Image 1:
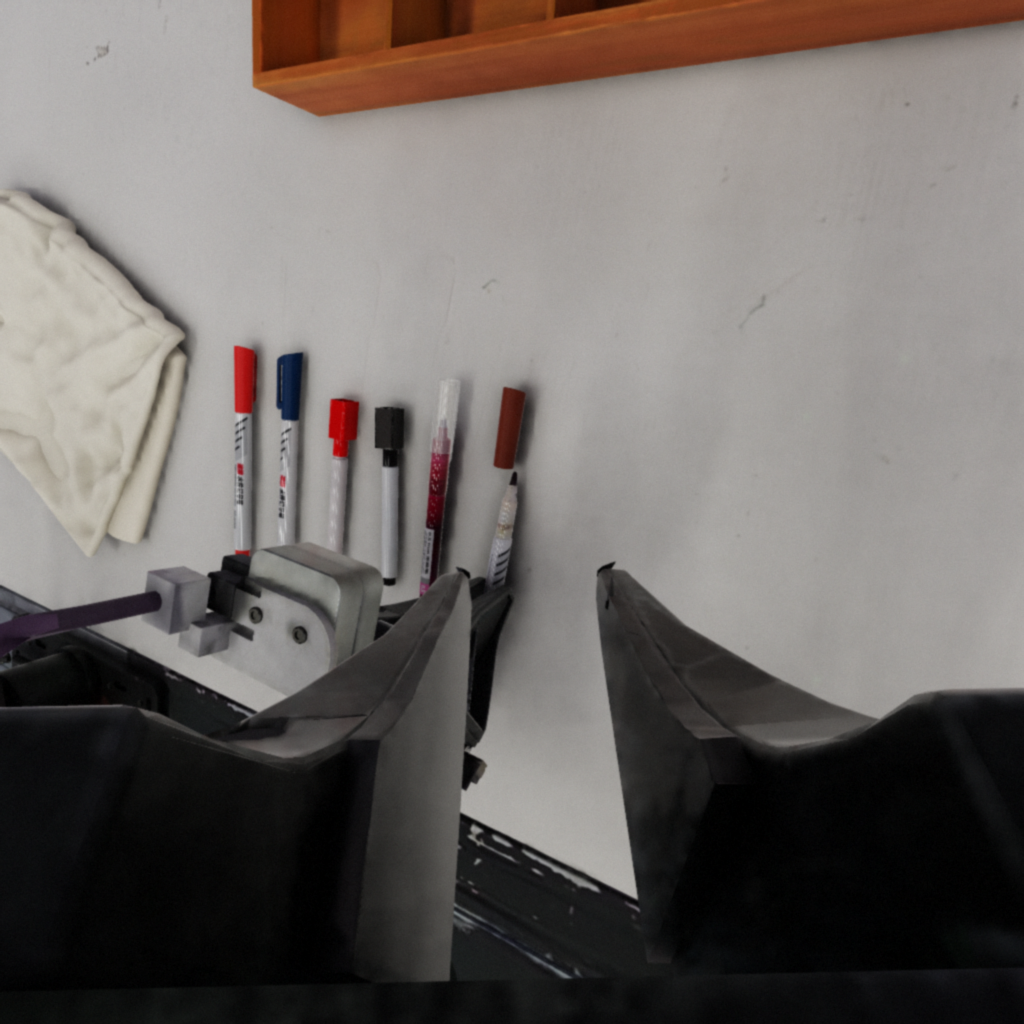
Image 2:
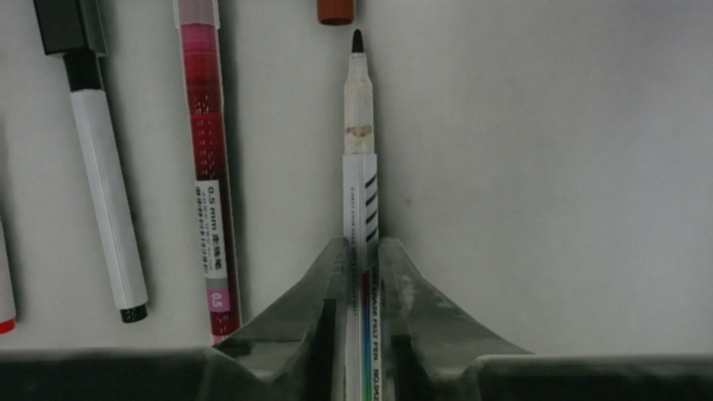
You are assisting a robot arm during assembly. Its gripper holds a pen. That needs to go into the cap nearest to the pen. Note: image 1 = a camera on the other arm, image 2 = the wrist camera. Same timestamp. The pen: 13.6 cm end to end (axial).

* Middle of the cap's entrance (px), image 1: x=503, y=466
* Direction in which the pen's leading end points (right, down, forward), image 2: [-0.02, -1.00, -0.07]
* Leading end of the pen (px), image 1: x=515, y=471

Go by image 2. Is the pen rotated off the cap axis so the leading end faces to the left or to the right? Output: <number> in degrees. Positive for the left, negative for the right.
0
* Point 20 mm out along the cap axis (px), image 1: x=498, y=503

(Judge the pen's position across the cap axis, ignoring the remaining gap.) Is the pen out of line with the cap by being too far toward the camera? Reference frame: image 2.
No

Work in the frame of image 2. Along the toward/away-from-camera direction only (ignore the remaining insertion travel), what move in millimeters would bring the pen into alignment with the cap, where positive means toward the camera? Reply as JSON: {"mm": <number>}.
{"mm": 2.7}

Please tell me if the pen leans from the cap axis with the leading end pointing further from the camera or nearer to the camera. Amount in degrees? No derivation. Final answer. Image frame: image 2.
Further, 4°
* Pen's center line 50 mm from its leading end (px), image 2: x=360, y=199

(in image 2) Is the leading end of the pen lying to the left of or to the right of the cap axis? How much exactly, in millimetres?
Right, 6.1 mm

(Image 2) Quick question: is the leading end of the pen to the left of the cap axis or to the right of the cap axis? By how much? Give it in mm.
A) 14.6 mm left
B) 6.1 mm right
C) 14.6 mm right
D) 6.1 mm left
B
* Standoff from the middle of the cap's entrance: 1.6 mm
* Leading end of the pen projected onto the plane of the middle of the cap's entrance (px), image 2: x=357, y=23
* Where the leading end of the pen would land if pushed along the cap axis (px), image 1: x=515, y=468
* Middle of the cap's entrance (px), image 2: x=336, y=22
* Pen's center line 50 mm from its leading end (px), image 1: x=498, y=561
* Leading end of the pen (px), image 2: x=357, y=29
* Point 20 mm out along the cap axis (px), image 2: x=338, y=93

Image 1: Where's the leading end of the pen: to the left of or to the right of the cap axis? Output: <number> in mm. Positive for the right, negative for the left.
6.6
